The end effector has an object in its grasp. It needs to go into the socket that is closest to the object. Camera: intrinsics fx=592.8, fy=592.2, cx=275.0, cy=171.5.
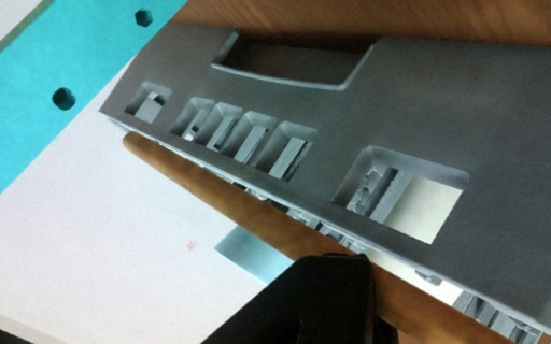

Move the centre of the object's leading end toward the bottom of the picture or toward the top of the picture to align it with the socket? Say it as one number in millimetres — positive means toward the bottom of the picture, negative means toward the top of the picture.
-5

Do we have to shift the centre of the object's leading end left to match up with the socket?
Yes

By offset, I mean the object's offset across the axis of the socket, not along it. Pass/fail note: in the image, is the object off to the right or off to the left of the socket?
Off to the right

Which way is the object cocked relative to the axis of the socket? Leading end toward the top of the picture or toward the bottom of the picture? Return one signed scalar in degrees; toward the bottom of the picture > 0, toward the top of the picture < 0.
-1
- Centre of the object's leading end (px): [132, 141]
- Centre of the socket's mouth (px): [64, 99]
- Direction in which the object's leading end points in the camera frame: [-0.51, -0.23, 0.83]
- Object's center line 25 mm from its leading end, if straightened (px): [158, 155]
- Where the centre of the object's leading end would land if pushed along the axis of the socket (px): [69, 108]
